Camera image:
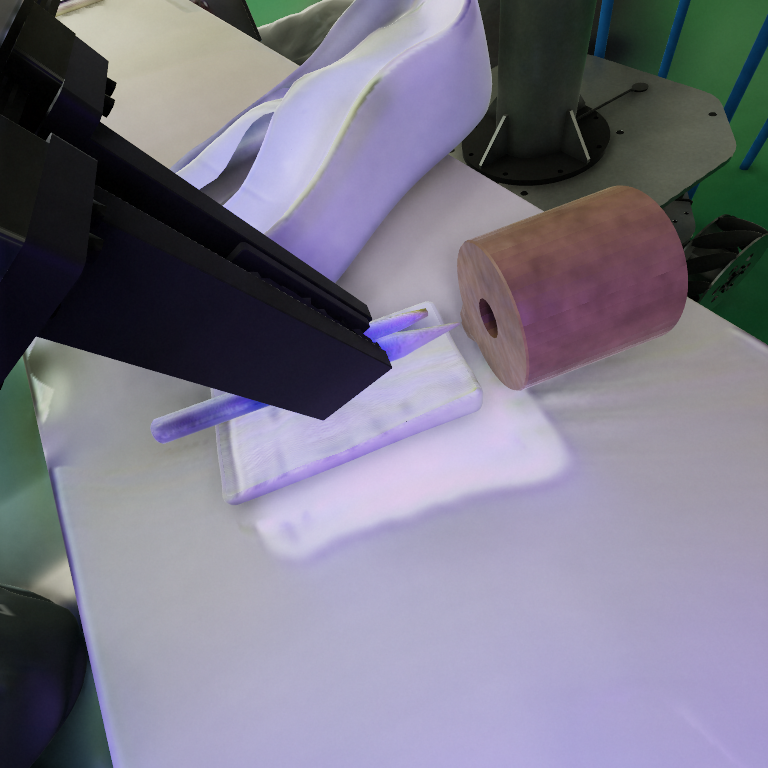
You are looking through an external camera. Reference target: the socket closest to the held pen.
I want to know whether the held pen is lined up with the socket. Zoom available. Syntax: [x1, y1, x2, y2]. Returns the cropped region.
[360, 250, 520, 410]
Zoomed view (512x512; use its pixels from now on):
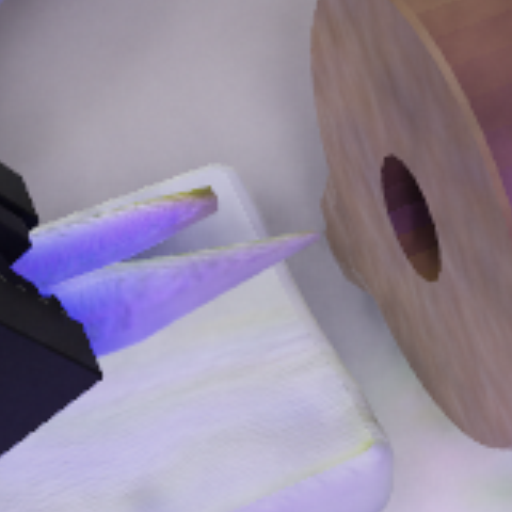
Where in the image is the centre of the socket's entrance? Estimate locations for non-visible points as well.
[410, 219]
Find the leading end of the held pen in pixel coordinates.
[317, 234]
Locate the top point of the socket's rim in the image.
[387, 154]
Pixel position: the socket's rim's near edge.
[430, 211]
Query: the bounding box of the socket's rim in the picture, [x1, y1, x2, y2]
[381, 155, 440, 282]
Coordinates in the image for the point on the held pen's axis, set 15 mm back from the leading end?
[173, 286]
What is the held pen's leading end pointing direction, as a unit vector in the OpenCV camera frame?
[0.94, -0.34, 0.02]
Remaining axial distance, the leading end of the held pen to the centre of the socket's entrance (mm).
9.3 mm
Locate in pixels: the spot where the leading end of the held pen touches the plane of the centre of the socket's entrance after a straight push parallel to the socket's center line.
[406, 201]
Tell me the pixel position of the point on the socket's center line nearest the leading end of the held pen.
[322, 252]
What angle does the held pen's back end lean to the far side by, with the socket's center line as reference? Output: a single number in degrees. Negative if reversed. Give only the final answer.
0
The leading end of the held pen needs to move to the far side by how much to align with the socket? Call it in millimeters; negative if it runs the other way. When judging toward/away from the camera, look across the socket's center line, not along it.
0.8
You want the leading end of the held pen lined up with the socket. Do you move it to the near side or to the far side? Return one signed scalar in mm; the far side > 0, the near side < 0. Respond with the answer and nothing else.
0.8
